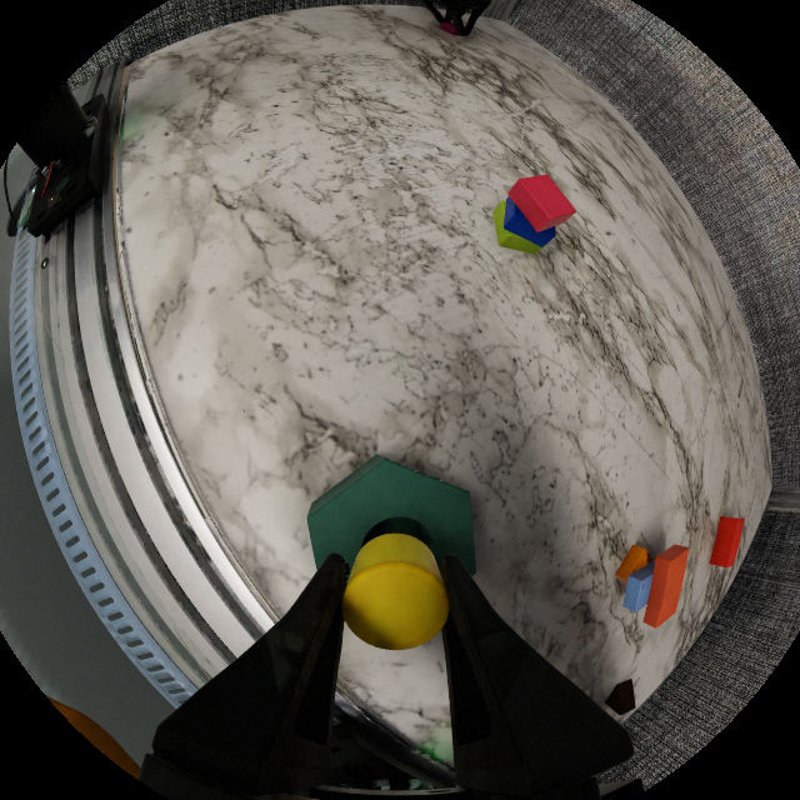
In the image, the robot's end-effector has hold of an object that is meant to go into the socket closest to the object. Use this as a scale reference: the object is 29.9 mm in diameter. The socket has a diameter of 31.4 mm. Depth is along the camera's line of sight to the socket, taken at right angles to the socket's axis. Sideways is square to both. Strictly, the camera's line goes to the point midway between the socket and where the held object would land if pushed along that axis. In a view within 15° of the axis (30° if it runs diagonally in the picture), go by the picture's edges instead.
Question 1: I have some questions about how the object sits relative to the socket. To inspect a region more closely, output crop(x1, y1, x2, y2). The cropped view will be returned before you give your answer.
crop(300, 500, 450, 650)
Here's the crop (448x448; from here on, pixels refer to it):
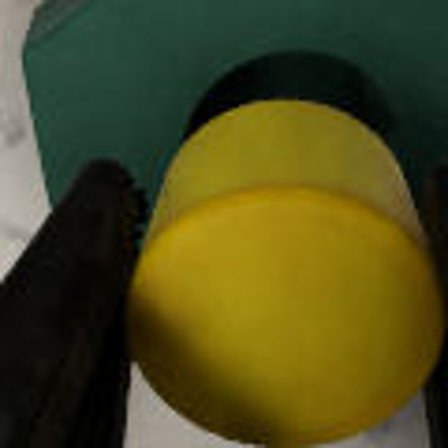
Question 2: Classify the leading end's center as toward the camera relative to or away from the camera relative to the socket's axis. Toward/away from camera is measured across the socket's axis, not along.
toward
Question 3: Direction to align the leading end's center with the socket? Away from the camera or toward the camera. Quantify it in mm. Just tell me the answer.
away, 2 mm
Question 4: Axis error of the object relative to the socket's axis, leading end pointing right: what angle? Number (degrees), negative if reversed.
9
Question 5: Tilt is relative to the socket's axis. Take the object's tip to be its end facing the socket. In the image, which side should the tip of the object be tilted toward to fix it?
Left
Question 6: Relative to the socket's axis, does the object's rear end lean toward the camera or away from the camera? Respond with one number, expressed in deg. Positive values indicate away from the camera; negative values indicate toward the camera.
-6
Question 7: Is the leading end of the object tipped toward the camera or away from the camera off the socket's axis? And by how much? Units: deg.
away, 6°
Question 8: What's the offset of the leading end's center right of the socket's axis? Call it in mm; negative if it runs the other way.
-4
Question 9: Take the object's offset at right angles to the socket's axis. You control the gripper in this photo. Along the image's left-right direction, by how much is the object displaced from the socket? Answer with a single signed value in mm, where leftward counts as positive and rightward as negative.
+4 mm
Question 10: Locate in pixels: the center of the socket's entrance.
x=292, y=153
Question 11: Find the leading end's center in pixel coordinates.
x=284, y=210
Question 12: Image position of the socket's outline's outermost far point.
x=335, y=237
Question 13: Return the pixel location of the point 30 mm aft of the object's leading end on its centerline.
x=285, y=327
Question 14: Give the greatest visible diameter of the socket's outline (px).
219 px
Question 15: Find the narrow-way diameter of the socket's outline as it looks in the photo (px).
195 px
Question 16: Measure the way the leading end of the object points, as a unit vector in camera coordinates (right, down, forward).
[-0.02, 0.14, 0.99]
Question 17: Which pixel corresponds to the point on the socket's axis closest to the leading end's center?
x=324, y=209
